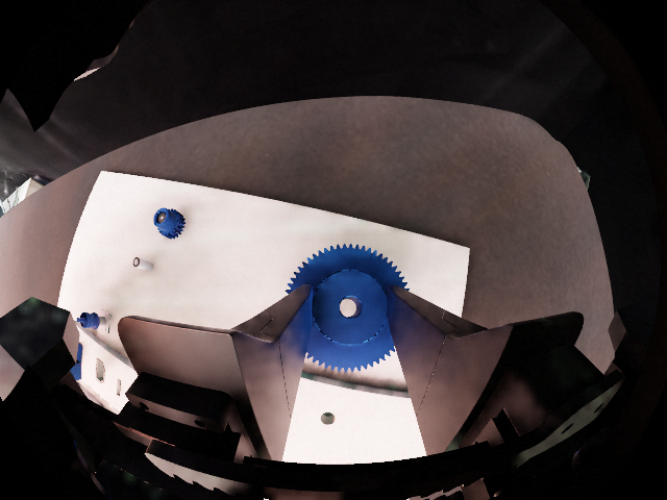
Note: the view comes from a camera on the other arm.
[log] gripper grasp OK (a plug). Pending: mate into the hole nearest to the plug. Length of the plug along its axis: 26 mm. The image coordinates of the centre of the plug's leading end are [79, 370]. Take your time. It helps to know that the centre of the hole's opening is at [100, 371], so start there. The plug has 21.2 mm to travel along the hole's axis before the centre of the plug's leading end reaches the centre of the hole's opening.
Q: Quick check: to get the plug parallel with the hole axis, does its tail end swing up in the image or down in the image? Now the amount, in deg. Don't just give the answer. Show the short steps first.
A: Leading end at [79, 370]
10 mm back along its center line: [70, 372]
If it were straight, that would be at [70, 371]
The difference has a component of 1.0 px down in the image
At about 1.24 px/mm, that's 1.0 / 1.24 = 0.8 mm
Its tail end leans asin(0.8 / 10) = 5° that way, so its leading end points up in the image
So: 5° up
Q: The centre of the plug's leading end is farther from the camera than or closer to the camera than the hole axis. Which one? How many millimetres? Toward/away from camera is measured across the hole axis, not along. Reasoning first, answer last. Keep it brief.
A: Leading end at [79, 370], hole at [100, 371]
Gap along the axis ≈ 21.2 mm
Pushed straight in, it lands at [96, 368]
Its miss has a component of 2.8 px farther from the camera
Scale that way ≈ 0.56 px/mm
Offset = 2.8 / 0.56 = 5.0 mm
So: 5.0 mm farther
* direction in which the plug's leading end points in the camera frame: [-0.01, 0.17, 0.99]
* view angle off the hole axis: 54°
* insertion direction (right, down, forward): [-0.01, 0.25, 0.97]
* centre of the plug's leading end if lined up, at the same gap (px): [83, 374]
